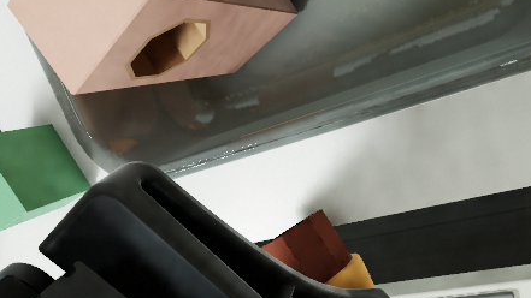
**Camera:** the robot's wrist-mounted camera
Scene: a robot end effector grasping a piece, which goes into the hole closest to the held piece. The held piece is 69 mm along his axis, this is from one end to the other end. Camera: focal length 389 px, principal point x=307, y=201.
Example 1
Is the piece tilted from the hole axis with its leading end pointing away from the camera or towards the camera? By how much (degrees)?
Away, 7 degrees
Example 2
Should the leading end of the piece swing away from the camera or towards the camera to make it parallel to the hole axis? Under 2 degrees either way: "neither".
Towards
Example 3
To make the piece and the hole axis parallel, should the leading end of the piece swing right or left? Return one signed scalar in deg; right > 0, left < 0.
-1
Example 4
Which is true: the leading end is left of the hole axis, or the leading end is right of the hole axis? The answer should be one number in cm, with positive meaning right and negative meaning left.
-0.18
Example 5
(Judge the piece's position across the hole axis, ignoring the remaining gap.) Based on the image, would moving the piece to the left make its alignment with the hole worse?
Yes
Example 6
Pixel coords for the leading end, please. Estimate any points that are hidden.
x=287, y=229
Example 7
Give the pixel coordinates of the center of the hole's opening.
x=170, y=50
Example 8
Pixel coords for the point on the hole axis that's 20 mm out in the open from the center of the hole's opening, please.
x=201, y=95
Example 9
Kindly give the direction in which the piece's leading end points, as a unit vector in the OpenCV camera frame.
[-0.56, -0.83, 0.02]
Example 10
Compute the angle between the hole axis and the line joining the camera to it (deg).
69 degrees
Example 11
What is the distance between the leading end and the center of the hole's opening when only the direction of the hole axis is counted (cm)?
8.15 cm
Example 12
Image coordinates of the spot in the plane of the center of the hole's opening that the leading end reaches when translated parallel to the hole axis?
x=166, y=53
